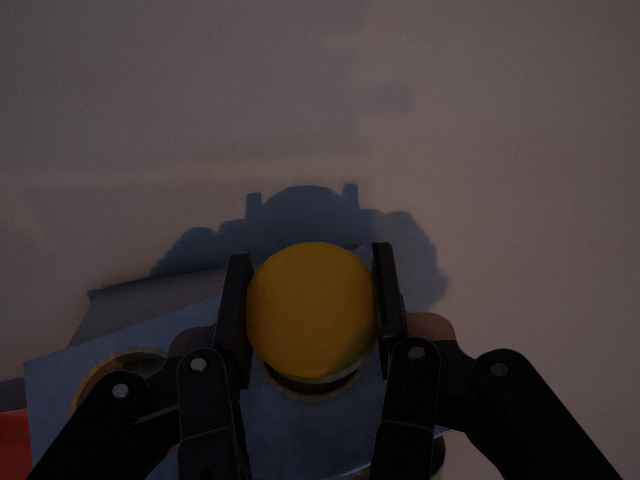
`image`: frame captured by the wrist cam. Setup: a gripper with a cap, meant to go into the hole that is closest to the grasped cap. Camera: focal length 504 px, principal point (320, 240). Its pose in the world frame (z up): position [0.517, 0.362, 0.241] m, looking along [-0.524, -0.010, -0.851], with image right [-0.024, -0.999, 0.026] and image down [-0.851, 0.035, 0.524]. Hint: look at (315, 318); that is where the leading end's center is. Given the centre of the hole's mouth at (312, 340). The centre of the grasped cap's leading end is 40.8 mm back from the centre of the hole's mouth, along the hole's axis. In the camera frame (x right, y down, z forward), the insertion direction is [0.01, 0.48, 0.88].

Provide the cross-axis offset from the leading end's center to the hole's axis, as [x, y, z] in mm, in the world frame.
[2.5, 1.8, -4.4]
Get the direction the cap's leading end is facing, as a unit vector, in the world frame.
[-0.81, -0.07, -0.58]
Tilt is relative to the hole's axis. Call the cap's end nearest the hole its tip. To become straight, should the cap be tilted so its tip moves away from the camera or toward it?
It should be tilted so its tip moves toward the camera.
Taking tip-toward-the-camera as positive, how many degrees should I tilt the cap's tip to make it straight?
5 degrees
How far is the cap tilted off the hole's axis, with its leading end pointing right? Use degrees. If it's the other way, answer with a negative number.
4
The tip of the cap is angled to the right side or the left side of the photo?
It is angled to the right side.
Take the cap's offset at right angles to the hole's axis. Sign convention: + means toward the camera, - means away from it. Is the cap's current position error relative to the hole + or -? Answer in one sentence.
The error is +.
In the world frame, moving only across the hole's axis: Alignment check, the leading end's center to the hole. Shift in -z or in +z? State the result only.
-z
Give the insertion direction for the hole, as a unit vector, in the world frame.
[-0.87, 0.00, -0.50]
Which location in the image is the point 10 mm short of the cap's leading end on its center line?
(313, 310)
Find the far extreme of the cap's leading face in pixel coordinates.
(312, 258)
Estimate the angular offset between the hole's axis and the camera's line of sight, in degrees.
17°
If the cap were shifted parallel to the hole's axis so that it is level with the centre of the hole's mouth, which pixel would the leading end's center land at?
(317, 353)
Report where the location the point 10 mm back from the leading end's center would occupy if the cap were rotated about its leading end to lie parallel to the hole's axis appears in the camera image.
(315, 307)
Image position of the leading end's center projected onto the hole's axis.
(309, 304)
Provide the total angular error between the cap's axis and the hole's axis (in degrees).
7°
